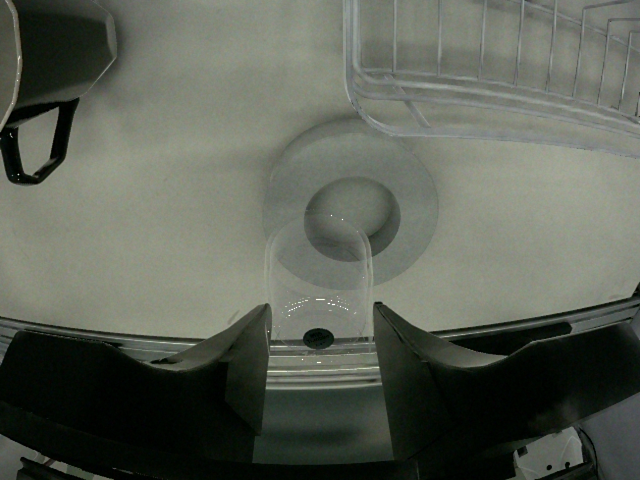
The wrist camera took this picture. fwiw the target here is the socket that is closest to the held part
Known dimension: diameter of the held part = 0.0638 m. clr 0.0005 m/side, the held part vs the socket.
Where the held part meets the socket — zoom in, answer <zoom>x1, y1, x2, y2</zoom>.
<zoom>180, 130, 460, 410</zoom>
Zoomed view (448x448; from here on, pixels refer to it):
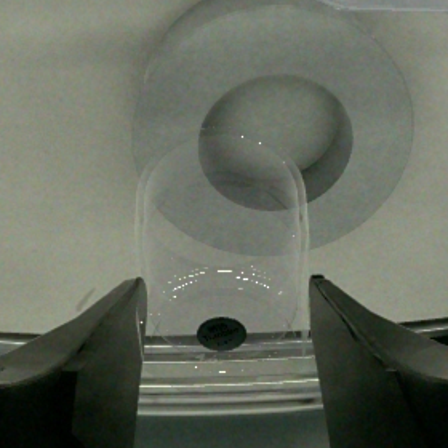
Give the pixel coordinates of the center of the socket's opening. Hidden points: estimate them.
[276, 147]
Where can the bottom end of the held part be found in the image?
[221, 205]
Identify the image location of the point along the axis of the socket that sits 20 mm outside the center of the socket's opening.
[282, 173]
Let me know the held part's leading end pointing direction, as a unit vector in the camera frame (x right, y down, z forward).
[-0.01, -0.48, 0.88]
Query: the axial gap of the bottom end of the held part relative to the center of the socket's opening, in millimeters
28 mm
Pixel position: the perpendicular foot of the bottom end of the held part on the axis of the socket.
[285, 185]
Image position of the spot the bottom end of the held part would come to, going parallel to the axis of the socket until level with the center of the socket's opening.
[219, 166]
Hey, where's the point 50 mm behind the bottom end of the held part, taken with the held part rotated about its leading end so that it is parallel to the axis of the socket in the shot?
[224, 302]
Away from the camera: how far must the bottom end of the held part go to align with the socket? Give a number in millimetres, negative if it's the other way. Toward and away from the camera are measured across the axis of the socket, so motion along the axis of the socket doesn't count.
-5
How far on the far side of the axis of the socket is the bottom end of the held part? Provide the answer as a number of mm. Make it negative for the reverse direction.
5
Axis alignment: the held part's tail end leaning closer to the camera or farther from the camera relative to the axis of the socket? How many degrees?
closer, 4°
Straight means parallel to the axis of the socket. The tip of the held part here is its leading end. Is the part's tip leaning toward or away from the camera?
It's leaning away from the camera.
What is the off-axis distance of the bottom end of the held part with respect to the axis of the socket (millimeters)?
25 mm
